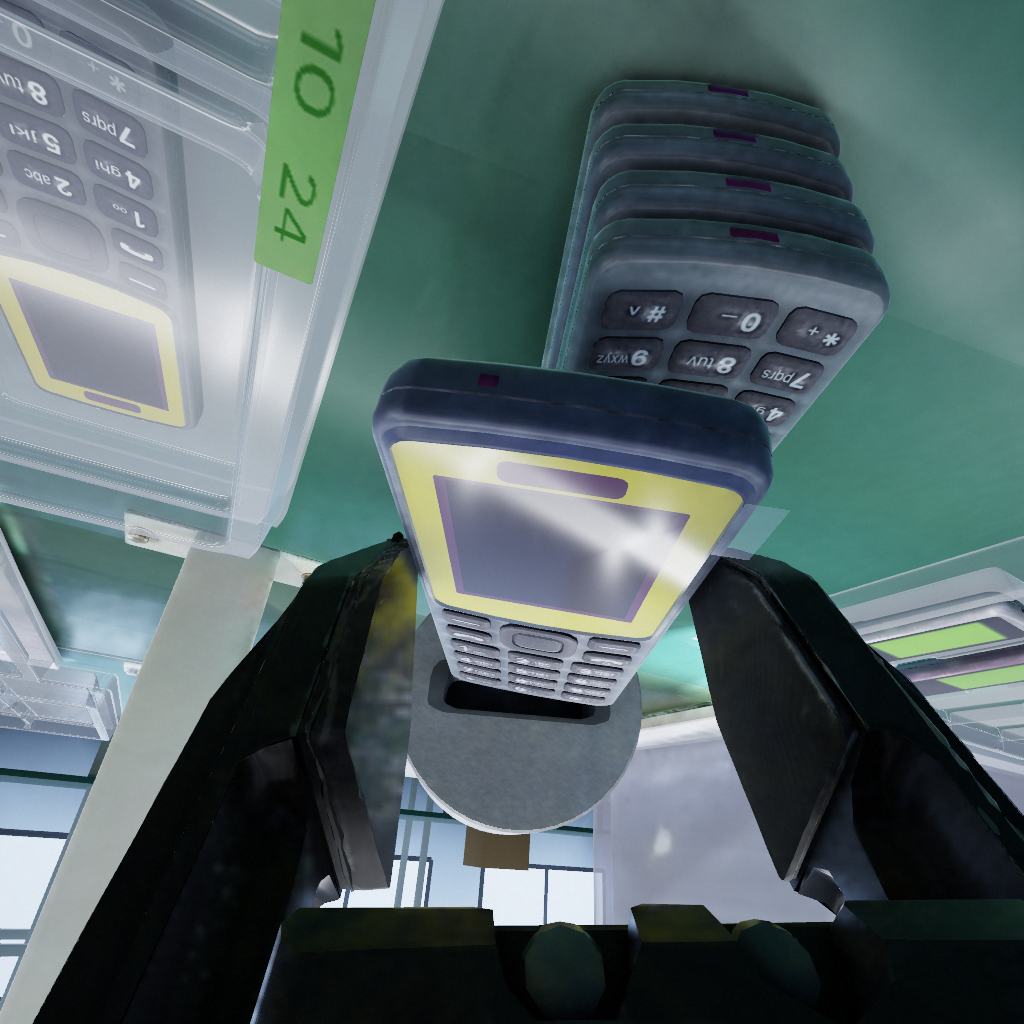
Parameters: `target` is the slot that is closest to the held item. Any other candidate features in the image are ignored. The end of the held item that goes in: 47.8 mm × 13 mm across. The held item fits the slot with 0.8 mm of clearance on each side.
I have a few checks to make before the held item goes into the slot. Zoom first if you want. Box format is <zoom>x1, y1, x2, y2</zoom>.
<zoom>350, 270, 840, 760</zoom>
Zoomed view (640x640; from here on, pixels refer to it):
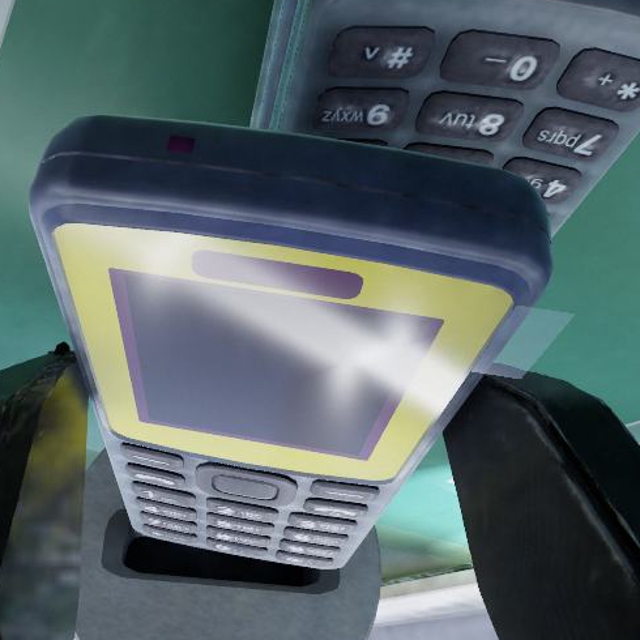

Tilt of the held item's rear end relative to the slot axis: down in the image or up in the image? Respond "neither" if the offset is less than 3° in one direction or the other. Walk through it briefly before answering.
Leading end at [238, 533]
50 mm back along its center line: [249, 458]
If it were straight, that would be at [273, 461]
The difference has a component of 1.8 px up in the image
At about 5.6 px/mm, that's 1.8 / 5.6 = 0.3 mm
Its rear end leans asin(0.3 / 50) = 0° that way
Answer: neither

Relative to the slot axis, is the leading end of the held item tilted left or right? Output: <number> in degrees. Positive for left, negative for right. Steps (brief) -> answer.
Leading end at [238, 533]
50 mm back along its center line: [249, 458]
If it were straight, that would be at [273, 461]
The difference has a component of 24.1 px left
At about 5.76 px/mm, that's 24.1 / 5.76 = 4.2 mm
Its rear end leans asin(4.2 / 50) = 5° that way, so its leading end points right
Answer: -5

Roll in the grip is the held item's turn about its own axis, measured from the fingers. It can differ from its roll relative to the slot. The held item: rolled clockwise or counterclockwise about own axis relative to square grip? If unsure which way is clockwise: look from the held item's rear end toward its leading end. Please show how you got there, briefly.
Across its leading end, its midline runs from [161, 519] to [316, 547]
Square in the fingers, that would run from [160, 533] to [316, 532]
So it's rolled about 11° clockwise
Answer: clockwise

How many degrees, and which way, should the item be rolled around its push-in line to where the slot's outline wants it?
7° counterclockwise.

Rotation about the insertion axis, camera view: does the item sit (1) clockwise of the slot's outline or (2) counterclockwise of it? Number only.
1

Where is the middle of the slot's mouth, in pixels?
[222, 549]

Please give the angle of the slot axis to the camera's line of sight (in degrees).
14°

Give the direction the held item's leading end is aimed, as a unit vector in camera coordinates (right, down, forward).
[-0.01, 0.51, 0.86]

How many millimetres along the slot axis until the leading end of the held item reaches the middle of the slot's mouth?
Unclear from nearly end-on: roughly 4 to 24 mm. A look from the side would settle it.

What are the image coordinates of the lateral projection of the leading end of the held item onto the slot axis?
[230, 532]

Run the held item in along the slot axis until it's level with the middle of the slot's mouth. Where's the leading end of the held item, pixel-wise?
[230, 550]
